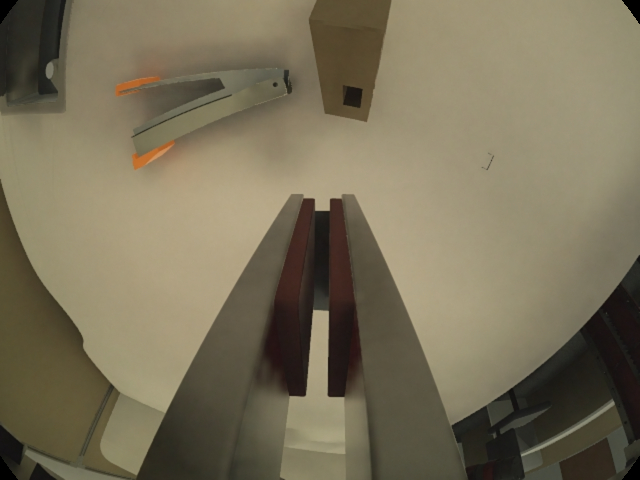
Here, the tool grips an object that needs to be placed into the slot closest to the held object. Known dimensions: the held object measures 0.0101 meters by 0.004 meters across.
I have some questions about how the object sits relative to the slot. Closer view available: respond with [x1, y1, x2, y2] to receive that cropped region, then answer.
[210, 50, 510, 350]
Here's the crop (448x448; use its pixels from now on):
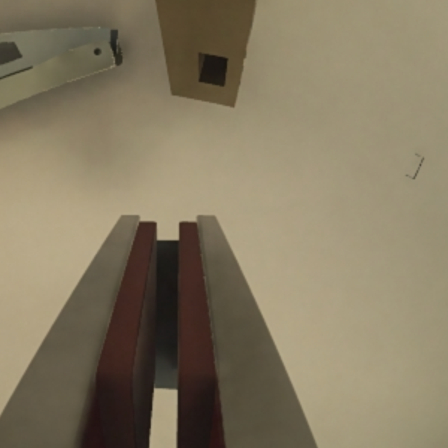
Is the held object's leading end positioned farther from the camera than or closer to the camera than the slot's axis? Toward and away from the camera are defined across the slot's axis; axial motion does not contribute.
farther
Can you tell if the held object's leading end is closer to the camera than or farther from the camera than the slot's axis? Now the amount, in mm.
farther, 5 mm
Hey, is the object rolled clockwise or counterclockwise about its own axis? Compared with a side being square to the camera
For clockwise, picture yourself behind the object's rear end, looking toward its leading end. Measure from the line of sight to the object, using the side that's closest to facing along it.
counterclockwise
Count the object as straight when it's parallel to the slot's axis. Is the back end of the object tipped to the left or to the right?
right
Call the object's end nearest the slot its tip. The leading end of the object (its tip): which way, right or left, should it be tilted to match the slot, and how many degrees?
Right, 13°
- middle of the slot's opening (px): (212, 70)
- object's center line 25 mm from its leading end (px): (169, 375)
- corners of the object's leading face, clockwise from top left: (155, 239), (178, 239), (185, 242), (164, 242)
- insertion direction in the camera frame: [0.23, -0.97, -0.04]
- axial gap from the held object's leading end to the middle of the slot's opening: 33 mm
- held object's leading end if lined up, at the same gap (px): (171, 239)
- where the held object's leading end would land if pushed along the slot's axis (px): (210, 81)
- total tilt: 13°
